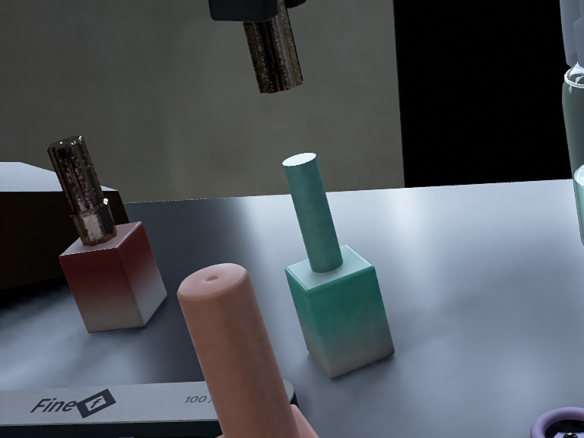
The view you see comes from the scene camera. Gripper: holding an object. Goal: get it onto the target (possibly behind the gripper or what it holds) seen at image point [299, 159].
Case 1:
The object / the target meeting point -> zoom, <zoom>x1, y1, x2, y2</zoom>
<zoom>190, 10, 410, 230</zoom>
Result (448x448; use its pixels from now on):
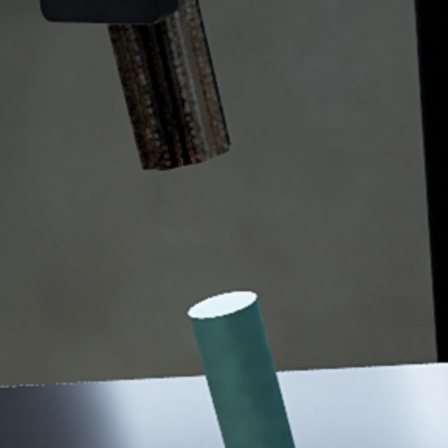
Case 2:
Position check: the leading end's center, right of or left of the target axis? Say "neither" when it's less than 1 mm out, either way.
neither
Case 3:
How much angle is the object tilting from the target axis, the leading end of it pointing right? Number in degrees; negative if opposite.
-1
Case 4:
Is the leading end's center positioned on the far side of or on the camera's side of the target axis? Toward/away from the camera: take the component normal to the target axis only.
far side
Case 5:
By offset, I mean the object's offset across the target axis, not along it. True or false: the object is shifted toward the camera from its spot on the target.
False
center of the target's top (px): [222, 304]
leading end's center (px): [186, 156]
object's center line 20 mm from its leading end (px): [158, 35]
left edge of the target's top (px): [187, 313]
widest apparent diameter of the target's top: 70 px
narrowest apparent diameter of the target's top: 20 px
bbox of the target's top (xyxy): [187, 291, 256, 318]
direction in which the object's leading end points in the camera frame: [0.22, 0.91, 0.36]
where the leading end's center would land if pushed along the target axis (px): [224, 297]
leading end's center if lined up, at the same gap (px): [184, 161]
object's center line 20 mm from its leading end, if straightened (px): [155, 36]
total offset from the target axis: 3.6 mm
